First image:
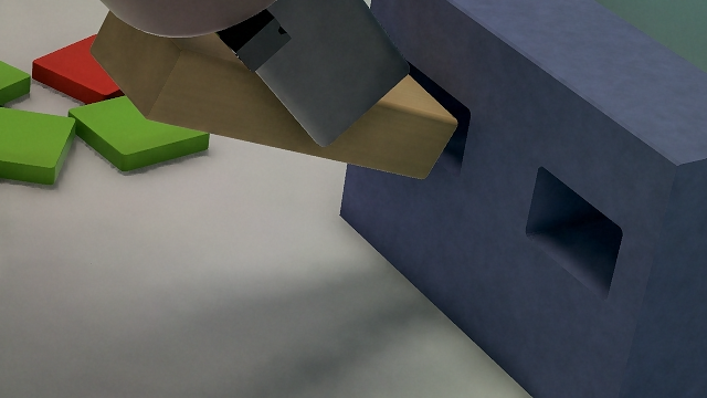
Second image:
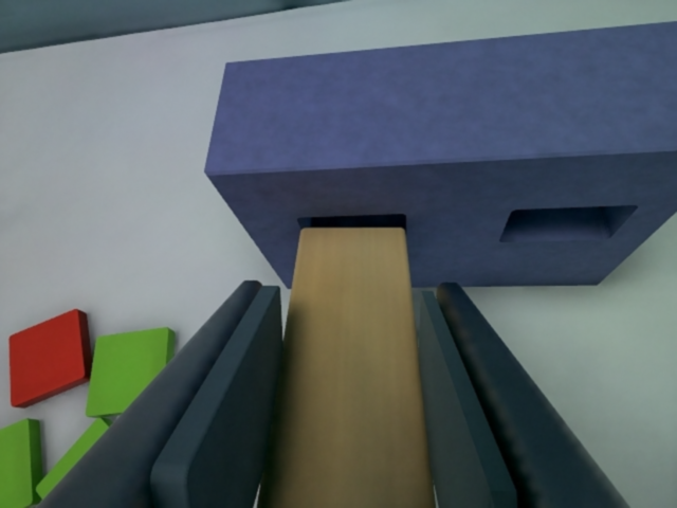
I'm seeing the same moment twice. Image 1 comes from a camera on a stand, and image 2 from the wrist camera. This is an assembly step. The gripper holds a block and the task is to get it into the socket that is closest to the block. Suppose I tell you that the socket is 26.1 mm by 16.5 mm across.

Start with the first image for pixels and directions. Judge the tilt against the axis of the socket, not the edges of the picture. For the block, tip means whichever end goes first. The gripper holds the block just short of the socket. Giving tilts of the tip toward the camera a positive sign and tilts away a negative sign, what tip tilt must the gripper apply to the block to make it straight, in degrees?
+15°
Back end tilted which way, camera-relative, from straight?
Toward the camera.
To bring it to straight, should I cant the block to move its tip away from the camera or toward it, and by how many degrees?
Tip toward the camera, 15°
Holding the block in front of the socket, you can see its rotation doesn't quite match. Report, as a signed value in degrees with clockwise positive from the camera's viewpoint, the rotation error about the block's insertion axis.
+5 degrees
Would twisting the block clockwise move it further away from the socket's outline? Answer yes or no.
Yes
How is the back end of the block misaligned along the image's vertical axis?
Tilted up
